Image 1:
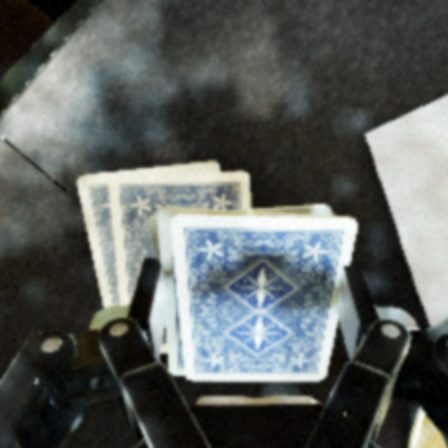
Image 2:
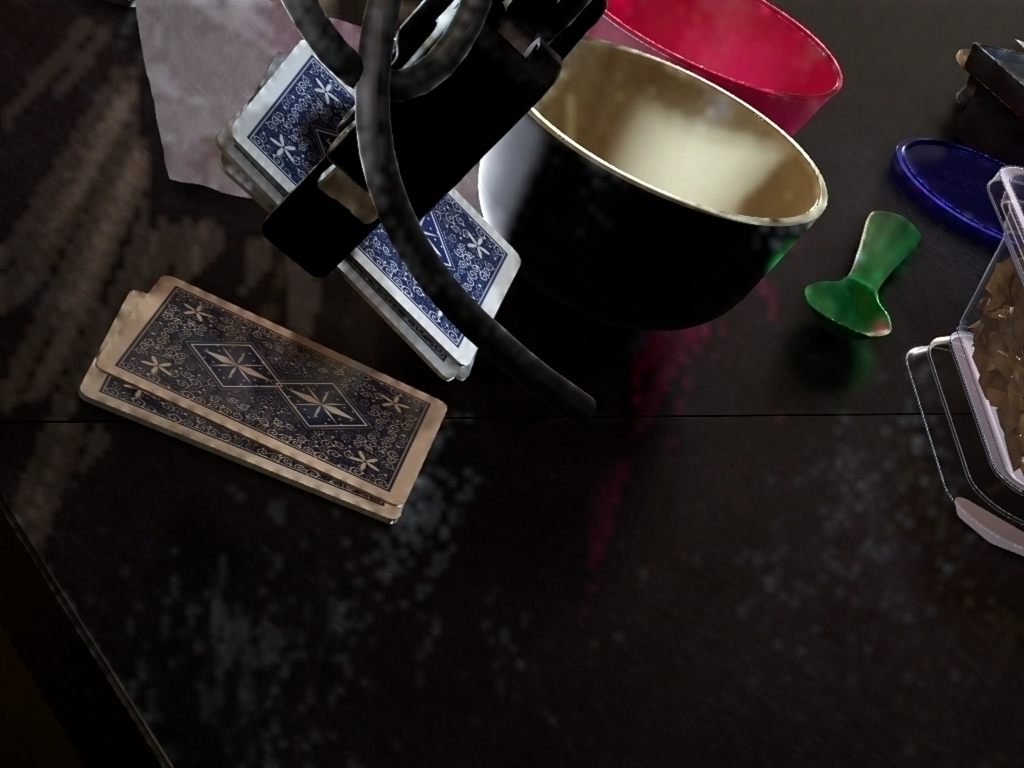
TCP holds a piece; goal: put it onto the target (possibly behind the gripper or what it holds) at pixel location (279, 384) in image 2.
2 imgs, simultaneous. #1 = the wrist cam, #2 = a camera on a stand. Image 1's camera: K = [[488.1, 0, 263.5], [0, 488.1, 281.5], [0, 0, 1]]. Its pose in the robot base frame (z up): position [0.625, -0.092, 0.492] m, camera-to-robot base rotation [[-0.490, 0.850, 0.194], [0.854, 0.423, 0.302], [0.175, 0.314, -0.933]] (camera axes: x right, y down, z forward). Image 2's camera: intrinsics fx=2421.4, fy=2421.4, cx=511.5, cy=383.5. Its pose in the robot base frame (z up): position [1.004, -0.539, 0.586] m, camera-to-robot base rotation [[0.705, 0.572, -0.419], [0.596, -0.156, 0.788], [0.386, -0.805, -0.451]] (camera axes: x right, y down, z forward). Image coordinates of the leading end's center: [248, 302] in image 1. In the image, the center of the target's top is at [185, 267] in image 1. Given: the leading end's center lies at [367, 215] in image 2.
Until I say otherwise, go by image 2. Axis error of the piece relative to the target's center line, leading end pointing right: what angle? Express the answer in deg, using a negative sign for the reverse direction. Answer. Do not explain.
-22
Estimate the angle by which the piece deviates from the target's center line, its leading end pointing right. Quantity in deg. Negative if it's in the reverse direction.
-22
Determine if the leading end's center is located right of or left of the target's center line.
right
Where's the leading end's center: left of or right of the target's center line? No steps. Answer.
right
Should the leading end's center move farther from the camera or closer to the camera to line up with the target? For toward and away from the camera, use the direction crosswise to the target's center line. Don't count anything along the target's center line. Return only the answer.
closer
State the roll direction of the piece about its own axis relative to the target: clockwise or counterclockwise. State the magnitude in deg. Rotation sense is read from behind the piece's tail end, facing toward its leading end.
counterclockwise, 1 deg
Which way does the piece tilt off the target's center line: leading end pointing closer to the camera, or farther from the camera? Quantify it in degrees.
farther, 10 deg
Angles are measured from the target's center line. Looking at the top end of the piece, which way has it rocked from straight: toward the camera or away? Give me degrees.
Toward the camera, 10°
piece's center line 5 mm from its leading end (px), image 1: [248, 311]
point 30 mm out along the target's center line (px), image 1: [187, 287]
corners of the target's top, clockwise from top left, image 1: [106, 173], [250, 170], [251, 346], [124, 356]
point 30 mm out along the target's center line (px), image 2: [317, 294]
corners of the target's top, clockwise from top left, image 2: [164, 271], [451, 403], [403, 508], [90, 364]
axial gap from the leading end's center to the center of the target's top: 46.2 mm
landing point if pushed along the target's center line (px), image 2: [308, 352]
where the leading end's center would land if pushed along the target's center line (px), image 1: [235, 269]
